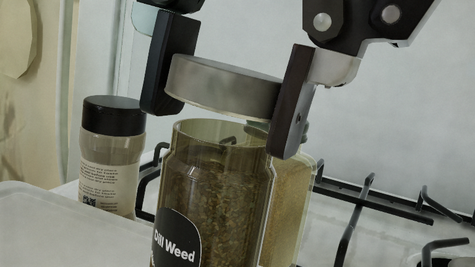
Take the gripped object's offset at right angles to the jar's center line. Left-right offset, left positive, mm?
1 mm
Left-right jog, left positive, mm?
-1 mm
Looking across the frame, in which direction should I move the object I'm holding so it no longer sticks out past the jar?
To the right.
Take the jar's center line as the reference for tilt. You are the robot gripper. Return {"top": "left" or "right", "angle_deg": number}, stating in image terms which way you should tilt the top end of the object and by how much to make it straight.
{"top": "left", "angle_deg": 5}
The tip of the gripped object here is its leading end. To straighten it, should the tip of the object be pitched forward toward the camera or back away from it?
The tip should be pitched back away from the camera.
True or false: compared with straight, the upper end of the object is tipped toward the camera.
False
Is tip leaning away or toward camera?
toward
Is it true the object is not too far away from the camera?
Yes
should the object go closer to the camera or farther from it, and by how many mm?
farther from the camera, 4 mm
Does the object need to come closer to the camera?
No.
